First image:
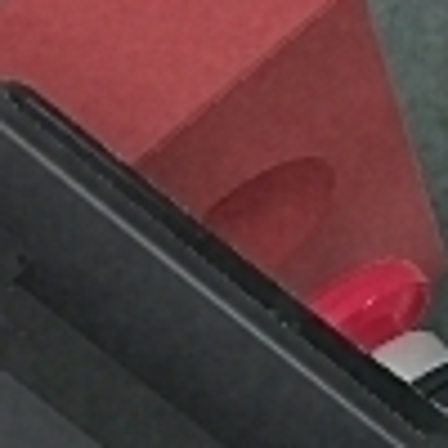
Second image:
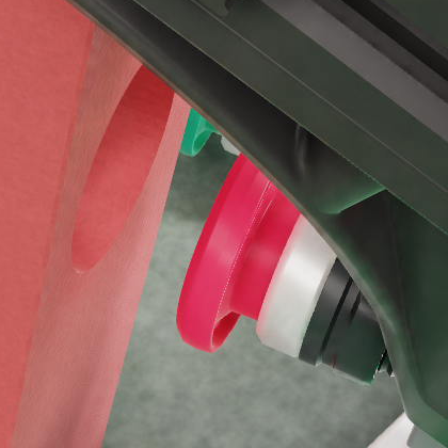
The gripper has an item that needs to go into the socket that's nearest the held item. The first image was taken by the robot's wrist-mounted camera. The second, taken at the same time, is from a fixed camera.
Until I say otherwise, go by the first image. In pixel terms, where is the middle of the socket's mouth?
(239, 245)
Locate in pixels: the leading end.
(310, 327)
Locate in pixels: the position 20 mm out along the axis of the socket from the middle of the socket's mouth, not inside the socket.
(315, 334)
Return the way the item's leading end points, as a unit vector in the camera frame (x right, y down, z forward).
[-0.64, -0.75, 0.16]
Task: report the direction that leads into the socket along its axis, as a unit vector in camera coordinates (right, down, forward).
[-0.65, -0.74, 0.15]
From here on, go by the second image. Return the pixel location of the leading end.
(214, 225)
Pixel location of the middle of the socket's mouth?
(126, 159)
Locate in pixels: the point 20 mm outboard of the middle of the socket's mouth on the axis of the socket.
(240, 204)
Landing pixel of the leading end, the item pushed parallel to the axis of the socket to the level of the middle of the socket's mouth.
(120, 187)
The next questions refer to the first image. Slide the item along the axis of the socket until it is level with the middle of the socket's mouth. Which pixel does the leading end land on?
(248, 254)
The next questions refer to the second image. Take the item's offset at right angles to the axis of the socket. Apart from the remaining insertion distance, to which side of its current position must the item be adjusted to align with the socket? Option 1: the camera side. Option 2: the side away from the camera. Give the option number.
1
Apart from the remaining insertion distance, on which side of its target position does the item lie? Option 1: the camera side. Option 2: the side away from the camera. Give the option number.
2
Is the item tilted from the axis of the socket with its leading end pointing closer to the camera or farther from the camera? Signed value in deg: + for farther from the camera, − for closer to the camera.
1
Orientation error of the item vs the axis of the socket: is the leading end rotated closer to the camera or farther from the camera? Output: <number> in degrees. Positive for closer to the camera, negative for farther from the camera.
-1
